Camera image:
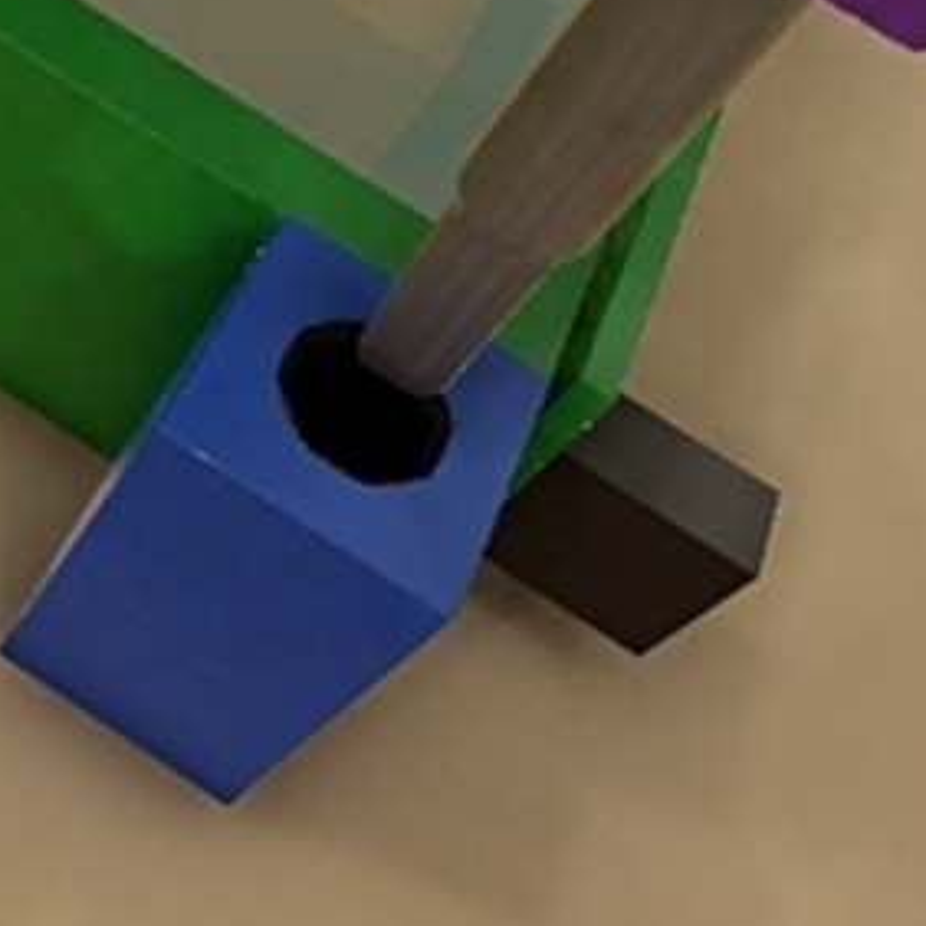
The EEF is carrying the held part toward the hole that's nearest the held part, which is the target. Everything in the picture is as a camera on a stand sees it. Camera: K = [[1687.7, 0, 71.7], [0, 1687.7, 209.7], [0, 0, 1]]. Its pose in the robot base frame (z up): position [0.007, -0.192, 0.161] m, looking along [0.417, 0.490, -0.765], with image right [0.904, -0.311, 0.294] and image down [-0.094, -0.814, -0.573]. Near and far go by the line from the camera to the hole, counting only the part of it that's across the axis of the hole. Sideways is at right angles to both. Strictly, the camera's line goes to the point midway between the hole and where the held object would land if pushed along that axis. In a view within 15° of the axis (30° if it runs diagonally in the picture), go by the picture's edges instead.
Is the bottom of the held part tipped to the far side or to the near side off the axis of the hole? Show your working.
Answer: Bottom at (398, 357)
30 mm back along its center line: (584, 130)
If it were straight, that would be at (582, 146)
The difference has a component of 14.0 px to the far side
At about 8.88 px/mm, that's 14.0 / 8.88 = 1.6 mm
Its top leans asin(1.6 / 30) = 3° that way, so its bottom points to the near side
Answer: Near side

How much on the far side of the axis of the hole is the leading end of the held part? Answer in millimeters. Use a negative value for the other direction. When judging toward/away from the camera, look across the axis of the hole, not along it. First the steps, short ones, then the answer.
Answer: Bottom at (398, 357), hole at (365, 400)
Gap along the axis ≈ 1.8 mm
Pushed straight in, it lands at (388, 368)
Its miss has a component of 39.3 px to the far side
Scale that way ≈ 8.86 px/mm
Offset = 39.3 / 8.86 = 4.4 mm
Answer: +4.4

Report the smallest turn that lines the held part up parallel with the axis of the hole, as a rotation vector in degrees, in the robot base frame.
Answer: [3, -2, 0]

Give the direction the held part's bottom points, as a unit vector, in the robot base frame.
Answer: [-0.03, -0.04, -1.00]

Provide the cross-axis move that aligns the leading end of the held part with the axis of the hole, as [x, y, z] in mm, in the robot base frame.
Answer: [-3.6, -2.6, 0.0]

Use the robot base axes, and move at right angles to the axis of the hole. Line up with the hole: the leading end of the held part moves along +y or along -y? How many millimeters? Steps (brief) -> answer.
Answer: Move right ≈ 0.3 mm, along [0.52, -0.85, 0.00]
Move to the far side ≈ -4.4 mm, along [0.85, 0.52, 0.00]
y: 0.3 × -0.85 + -4.4 × 0.52 = -2.5 mm
Answer: 2.5 mm -y
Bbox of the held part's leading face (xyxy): [349, 310, 445, 407]
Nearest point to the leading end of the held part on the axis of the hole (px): (374, 390)
